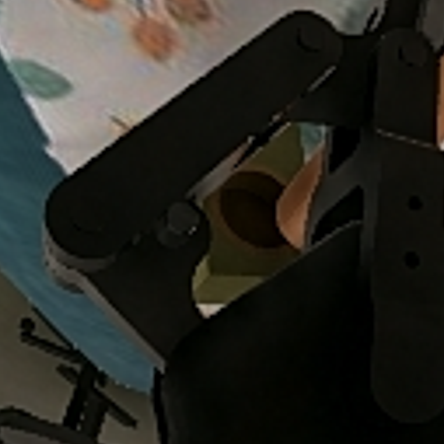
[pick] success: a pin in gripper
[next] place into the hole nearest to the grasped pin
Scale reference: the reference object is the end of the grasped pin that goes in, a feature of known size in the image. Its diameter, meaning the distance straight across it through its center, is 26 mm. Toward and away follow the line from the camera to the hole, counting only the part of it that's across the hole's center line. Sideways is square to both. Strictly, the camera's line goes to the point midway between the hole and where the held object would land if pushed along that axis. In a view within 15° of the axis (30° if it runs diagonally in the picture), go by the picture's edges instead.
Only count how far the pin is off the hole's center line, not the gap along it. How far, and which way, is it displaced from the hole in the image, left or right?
15 mm right

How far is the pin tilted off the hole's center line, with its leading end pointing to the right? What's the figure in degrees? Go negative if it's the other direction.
4
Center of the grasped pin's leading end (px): [310, 222]
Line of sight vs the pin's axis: 37°
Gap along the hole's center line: 9 mm
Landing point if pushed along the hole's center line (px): [298, 233]
